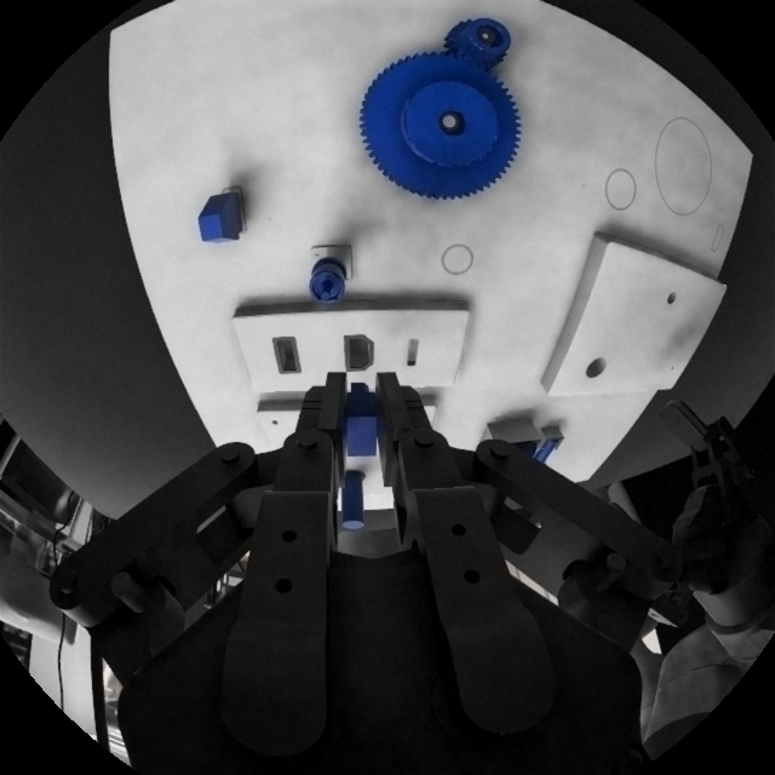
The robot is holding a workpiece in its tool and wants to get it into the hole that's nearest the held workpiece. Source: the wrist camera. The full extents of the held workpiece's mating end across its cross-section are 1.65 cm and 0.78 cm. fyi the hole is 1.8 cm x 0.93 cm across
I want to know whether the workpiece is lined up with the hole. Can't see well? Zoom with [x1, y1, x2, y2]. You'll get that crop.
[310, 300, 470, 460]
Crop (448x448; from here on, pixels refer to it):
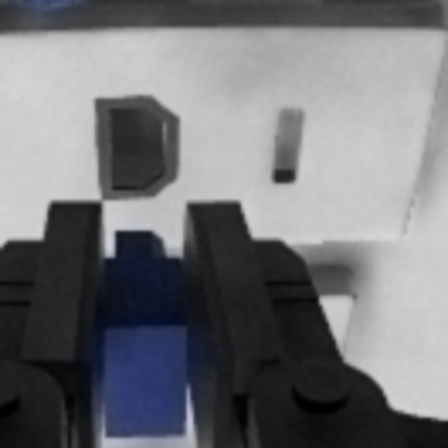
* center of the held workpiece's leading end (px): (138, 273)
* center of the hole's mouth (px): (138, 150)
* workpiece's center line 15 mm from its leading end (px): (142, 334)
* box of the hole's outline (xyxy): [111, 109, 164, 189]
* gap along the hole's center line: 27.5 mm
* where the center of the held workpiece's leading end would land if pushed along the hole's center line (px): (135, 167)
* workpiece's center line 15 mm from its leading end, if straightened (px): (141, 344)
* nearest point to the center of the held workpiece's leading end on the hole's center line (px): (141, 256)
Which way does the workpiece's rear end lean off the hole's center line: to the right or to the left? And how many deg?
1° right
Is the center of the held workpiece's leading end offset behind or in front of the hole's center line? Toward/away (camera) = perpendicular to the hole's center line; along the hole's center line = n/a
behind
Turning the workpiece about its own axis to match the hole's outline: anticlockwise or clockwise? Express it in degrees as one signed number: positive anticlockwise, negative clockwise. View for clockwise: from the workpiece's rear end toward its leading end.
2
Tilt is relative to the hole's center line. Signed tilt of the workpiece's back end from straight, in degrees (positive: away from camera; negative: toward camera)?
-8°
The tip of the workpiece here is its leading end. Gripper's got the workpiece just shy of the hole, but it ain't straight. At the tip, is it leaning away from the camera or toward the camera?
Away
